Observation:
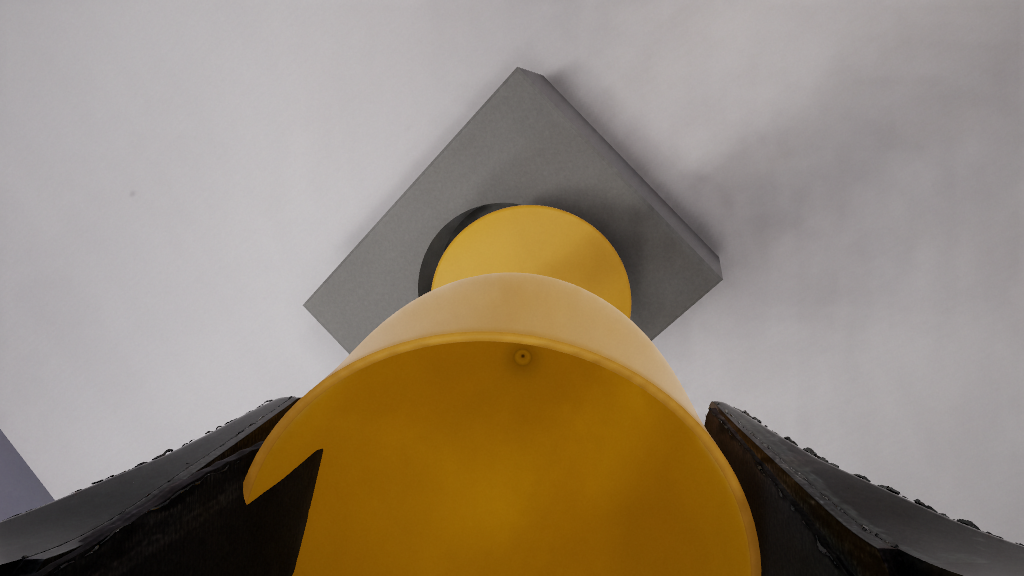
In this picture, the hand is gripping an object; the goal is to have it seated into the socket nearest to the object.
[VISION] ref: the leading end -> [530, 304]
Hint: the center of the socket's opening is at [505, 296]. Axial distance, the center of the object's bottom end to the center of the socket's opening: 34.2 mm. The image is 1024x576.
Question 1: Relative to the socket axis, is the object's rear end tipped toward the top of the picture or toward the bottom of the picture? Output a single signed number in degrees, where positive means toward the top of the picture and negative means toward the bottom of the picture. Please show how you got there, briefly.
Leading end at [530, 304]
50 mm back along its center line: [524, 347]
If it were straight, that would be at [495, 342]
The difference has a component of 3.6 px toward the bottom of the picture
At about 3.1 px/mm, that's 3.6 / 3.1 = 1.2 mm
Its rear end leans asin(1.2 / 50) = 1° that way, so its leading end points toward the top of the picture
Answer: -1
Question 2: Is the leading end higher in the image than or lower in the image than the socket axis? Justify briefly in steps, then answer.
Leading end at [530, 304], socket at [505, 296]
Gap along the axis ≈ 34.2 mm
Pushed straight in, it lands at [547, 285]
Its miss has a component of 13.0 px toward the top of the picture
Scale that way ≈ 2.3 px/mm
Offset = 13.0 / 2.3 = 5.7 mm
Answer: Higher
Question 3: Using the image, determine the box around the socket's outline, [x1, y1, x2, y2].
[418, 202, 598, 384]
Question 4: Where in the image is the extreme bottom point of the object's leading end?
[529, 398]
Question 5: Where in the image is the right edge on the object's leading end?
[631, 305]
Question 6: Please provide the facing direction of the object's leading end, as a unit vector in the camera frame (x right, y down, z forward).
[0.06, -0.24, 0.97]
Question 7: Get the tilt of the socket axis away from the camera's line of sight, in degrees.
19°
